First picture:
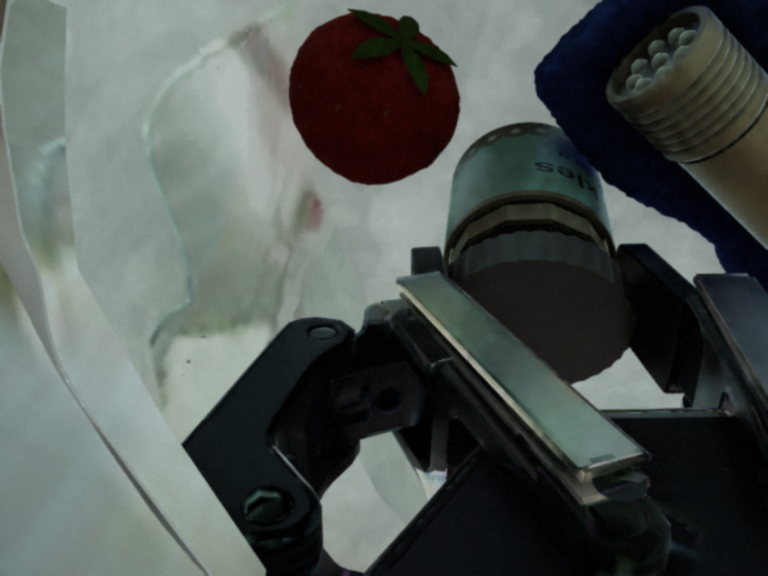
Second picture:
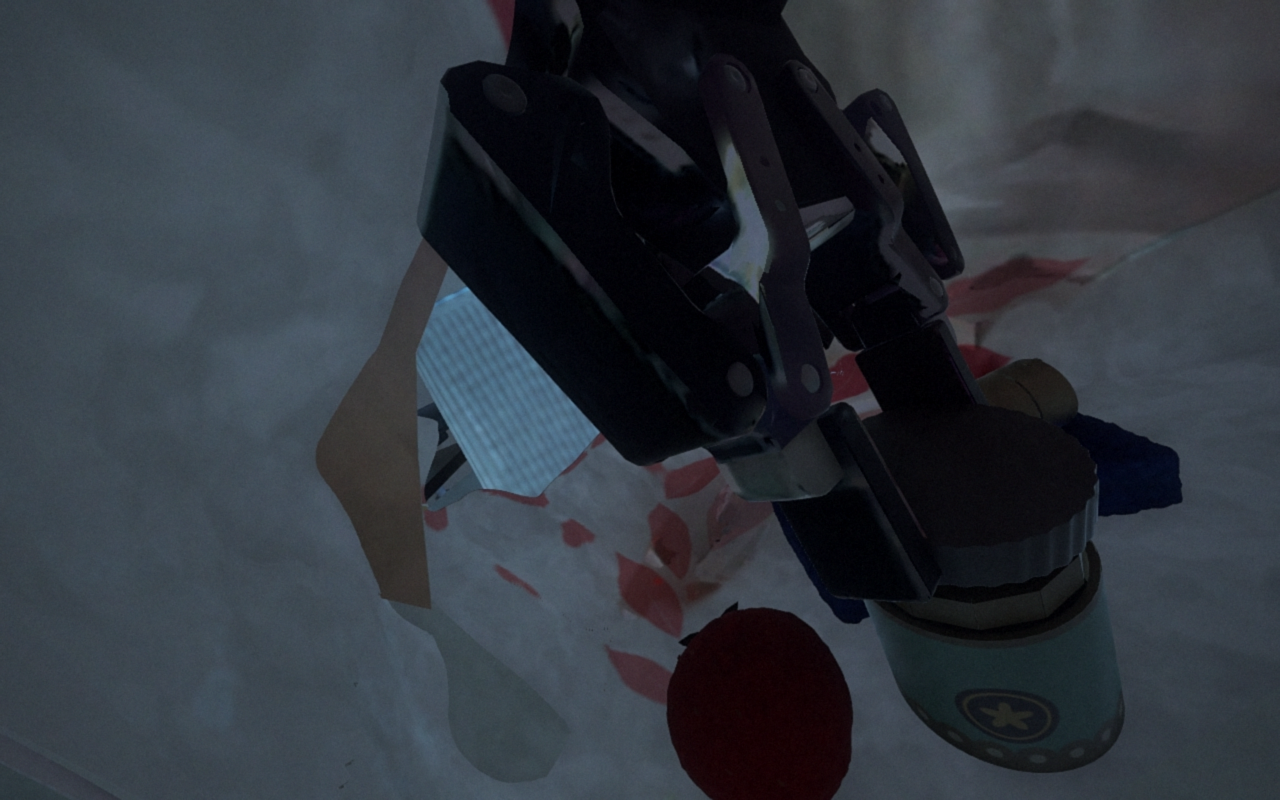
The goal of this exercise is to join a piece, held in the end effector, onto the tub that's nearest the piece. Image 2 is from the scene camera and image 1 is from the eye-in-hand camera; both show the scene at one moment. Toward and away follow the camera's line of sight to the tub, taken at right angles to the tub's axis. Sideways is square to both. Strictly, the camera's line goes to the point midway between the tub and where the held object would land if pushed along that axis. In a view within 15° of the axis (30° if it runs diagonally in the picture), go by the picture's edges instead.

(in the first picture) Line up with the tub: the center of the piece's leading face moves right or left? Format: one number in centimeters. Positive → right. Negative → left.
-0.03
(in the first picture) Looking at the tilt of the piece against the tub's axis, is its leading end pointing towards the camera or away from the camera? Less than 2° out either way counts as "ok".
Towards
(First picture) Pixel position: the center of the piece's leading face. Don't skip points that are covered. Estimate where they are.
[530, 302]
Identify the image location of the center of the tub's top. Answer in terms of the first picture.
[528, 285]
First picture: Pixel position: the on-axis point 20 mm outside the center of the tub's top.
[530, 337]
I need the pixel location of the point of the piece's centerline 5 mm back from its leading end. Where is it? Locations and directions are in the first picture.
[530, 316]
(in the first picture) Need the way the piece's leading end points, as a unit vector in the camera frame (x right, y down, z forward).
[0.13, -0.71, 0.69]
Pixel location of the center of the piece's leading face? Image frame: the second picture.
[939, 496]
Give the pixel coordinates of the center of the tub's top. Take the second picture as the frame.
[950, 524]
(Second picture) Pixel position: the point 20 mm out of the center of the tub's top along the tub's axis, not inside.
[929, 452]
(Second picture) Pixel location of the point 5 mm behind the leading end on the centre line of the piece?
[937, 478]
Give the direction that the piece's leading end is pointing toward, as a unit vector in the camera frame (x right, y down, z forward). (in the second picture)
[0.36, 0.85, 0.37]
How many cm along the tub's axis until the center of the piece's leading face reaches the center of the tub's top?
0.77 cm
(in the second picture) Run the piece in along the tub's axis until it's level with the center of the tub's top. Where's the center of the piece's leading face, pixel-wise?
[947, 523]
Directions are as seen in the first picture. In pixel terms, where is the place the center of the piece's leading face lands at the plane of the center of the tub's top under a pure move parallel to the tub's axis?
[529, 283]
